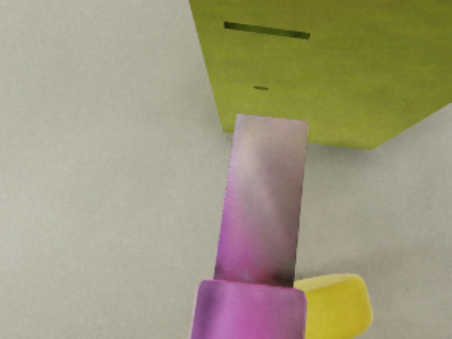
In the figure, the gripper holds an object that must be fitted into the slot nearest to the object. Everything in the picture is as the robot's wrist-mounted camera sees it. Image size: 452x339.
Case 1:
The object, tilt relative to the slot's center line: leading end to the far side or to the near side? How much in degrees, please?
far side, 21°
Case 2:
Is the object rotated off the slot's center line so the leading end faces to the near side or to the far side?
far side
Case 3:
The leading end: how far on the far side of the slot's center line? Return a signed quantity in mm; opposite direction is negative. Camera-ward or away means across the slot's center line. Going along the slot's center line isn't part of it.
3
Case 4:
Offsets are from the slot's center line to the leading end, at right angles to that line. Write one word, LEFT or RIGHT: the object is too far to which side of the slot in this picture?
RIGHT
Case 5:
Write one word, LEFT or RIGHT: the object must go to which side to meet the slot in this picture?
LEFT
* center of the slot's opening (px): (266, 30)
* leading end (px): (272, 119)
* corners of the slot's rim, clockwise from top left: (223, 21), (310, 33), (308, 39), (224, 28)
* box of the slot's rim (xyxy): [223, 21, 310, 39]
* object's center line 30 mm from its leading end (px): (250, 312)
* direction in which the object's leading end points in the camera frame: [0.09, -0.92, 0.38]
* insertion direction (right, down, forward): [0.12, -0.99, 0.03]
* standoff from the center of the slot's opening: 13 mm
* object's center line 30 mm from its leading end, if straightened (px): (249, 315)
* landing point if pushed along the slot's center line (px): (282, 38)
